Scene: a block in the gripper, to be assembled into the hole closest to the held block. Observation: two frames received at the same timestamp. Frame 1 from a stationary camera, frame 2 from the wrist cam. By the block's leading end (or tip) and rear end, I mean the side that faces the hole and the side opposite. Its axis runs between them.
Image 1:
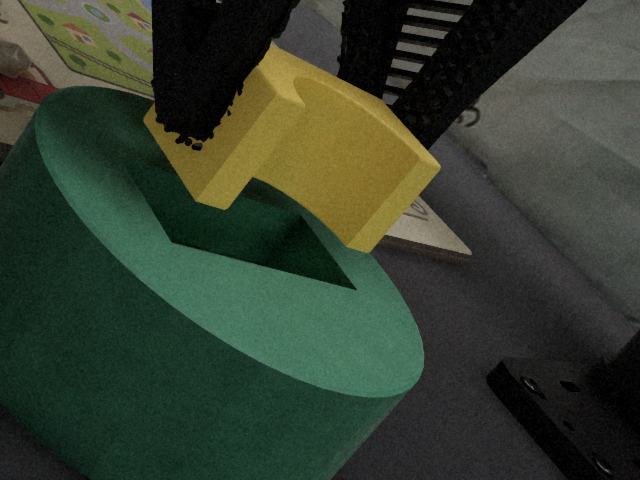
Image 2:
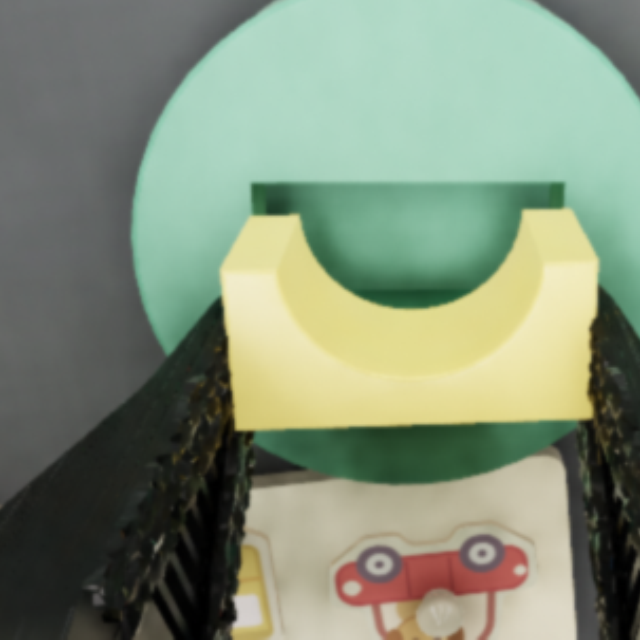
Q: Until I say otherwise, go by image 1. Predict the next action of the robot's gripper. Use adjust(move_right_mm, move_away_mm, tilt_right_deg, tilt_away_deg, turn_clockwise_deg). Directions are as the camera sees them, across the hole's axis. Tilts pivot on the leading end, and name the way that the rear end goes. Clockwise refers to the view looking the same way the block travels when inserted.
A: adjust(1.9, -0.9, -1, 0, 1)
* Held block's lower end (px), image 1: (260,192)
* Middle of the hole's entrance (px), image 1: (244,227)
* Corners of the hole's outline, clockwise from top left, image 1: (119,156), (301,215), (357,290), (171,242)
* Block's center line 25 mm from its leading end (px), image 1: (326,108)
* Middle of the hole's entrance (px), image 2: (409,254)
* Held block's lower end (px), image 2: (413,281)
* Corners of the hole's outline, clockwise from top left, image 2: (250,182), (565,182), (557,322), (258,325)
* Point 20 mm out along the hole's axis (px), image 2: (410,295)
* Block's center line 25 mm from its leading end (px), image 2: (413,339)
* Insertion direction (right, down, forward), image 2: [-0.06, -0.32, 0.95]
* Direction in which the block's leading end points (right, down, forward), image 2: [-0.05, -0.30, 0.95]
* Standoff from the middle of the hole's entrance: 8.9 mm
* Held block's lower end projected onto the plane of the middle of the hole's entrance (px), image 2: (413,264)
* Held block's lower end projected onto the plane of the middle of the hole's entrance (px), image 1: (239,221)
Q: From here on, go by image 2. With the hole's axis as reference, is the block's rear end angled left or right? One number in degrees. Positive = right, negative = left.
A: -0.7
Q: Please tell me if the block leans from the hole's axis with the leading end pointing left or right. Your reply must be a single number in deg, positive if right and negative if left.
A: 0.7
